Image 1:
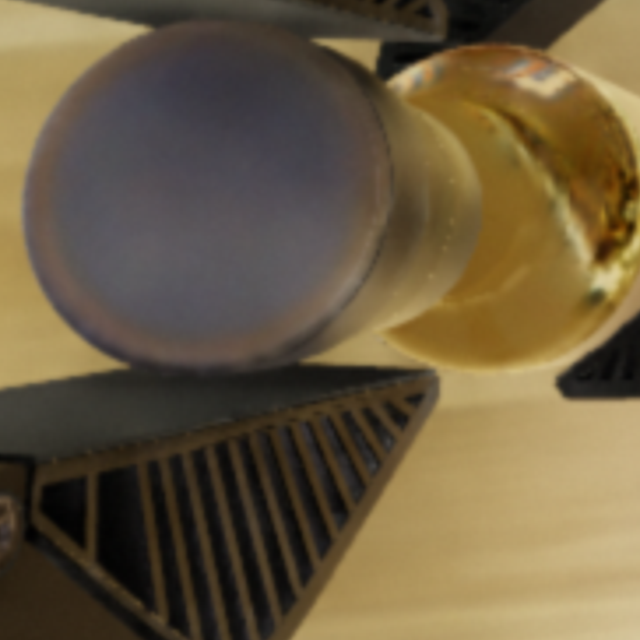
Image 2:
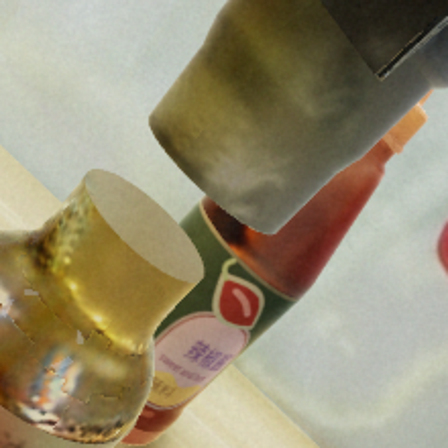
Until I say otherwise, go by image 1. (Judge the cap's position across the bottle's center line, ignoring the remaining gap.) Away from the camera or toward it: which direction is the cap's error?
Away from the camera.
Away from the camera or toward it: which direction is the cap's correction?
Toward the camera.
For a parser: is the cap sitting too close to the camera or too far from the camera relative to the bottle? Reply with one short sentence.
It is too far from the camera.
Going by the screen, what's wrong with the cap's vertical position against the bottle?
It's low
